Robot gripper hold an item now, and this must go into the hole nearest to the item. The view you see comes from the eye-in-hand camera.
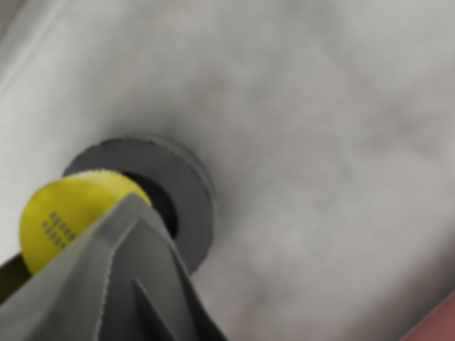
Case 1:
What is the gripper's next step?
Tilt the item's rear end 4 degrees to the right and 5 degrees toward the bottom of the picture, pivoting on its leading end. Move the item 7.1 mm toward the bottom of the picture. Then slide it straight in.
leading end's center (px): (102, 226)
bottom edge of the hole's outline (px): (125, 266)
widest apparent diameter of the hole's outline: 100 px
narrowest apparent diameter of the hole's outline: 91 px
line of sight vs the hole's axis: 25 degrees
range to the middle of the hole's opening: 12.7 cm
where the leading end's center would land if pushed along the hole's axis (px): (126, 202)
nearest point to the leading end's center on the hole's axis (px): (103, 249)
